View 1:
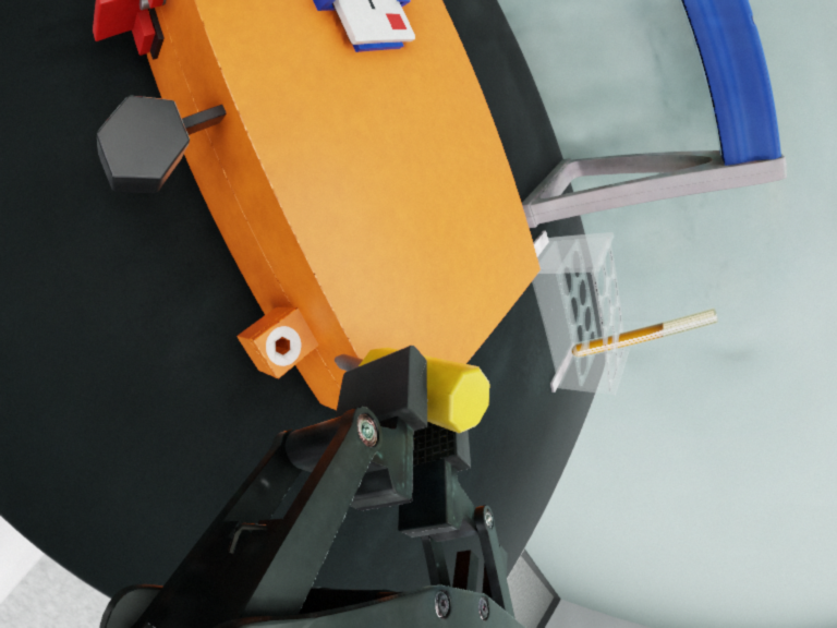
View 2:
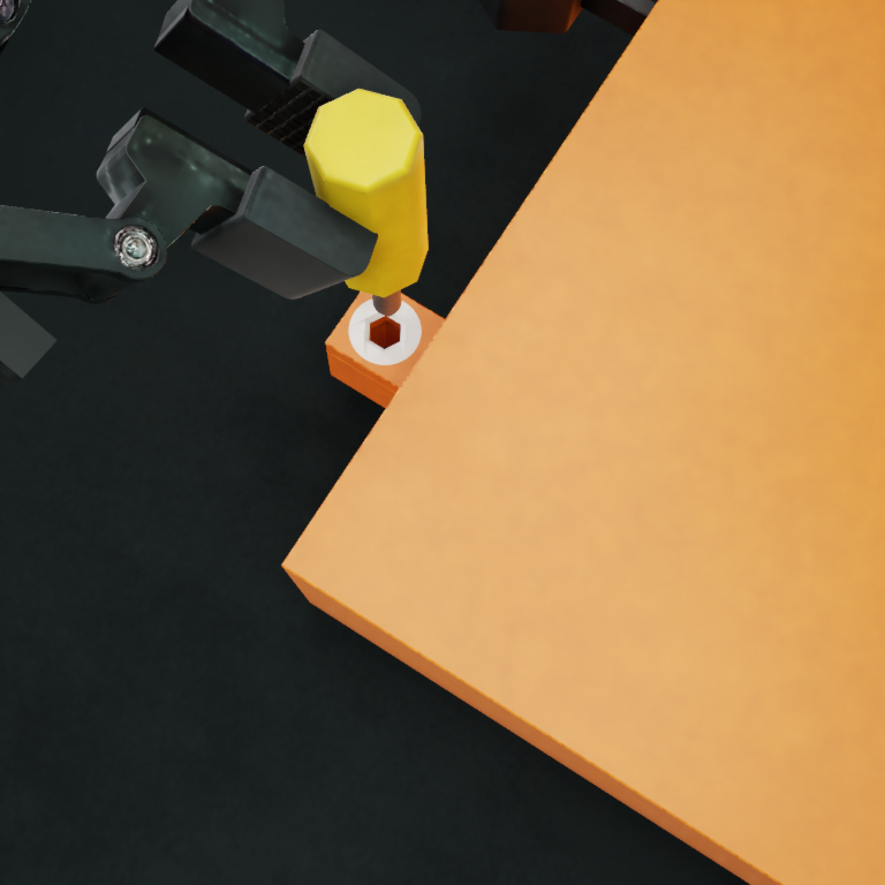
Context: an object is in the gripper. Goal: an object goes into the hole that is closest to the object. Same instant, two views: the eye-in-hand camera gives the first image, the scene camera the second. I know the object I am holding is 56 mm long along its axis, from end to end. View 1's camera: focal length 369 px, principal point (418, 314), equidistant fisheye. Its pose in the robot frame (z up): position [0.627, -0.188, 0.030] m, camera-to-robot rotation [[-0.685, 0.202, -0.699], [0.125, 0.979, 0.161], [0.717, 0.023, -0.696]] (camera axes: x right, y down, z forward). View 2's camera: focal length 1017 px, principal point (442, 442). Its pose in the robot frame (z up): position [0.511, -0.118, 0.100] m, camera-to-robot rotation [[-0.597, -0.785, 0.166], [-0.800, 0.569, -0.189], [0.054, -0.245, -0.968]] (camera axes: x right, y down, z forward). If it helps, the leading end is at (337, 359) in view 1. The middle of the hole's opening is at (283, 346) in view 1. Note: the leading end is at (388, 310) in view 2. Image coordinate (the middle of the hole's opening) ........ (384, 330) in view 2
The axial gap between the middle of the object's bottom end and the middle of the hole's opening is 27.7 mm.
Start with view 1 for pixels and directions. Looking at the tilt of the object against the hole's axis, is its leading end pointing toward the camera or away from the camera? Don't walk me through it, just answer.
away
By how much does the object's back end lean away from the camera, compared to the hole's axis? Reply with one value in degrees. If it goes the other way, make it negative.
-2
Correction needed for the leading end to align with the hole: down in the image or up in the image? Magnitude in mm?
0.4 mm up
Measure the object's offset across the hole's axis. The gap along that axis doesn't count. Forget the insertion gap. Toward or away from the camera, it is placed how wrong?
Too far away from the camera
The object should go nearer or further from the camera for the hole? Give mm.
Nearer, 6.6 mm.
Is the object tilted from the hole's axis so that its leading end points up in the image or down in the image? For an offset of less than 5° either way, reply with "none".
none
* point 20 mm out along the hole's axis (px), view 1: (308, 351)
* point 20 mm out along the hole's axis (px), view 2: (384, 292)
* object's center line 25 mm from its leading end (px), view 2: (379, 247)
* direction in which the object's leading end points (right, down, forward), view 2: [0.01, 0.27, 0.96]
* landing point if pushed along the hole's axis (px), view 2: (388, 360)
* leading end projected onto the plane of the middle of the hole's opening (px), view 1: (298, 350)
